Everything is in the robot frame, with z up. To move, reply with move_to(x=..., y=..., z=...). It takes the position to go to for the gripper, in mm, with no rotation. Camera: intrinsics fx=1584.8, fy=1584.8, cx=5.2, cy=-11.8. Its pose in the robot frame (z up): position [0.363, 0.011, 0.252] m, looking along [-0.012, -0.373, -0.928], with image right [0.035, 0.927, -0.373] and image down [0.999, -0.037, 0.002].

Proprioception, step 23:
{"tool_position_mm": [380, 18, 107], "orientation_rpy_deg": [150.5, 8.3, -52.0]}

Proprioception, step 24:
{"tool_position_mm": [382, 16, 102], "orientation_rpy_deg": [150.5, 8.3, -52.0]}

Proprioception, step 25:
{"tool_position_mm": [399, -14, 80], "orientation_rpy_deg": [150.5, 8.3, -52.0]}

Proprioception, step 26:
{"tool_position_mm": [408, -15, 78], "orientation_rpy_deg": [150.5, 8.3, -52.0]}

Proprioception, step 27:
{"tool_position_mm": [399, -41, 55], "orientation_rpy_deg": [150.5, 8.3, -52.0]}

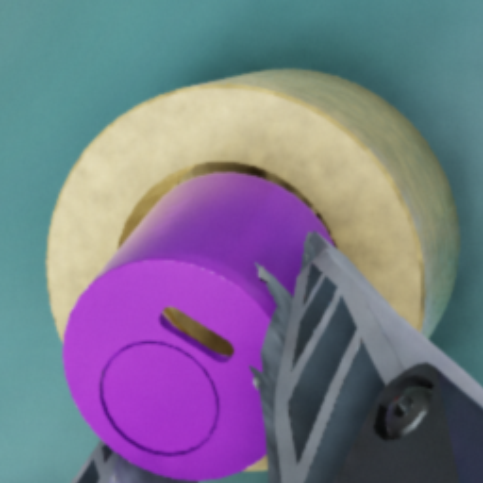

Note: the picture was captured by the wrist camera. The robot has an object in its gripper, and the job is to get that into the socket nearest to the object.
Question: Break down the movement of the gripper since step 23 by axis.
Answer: [19, -59, -52]
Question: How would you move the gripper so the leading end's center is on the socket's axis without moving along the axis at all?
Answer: move_to(x=401, y=-44, z=55)
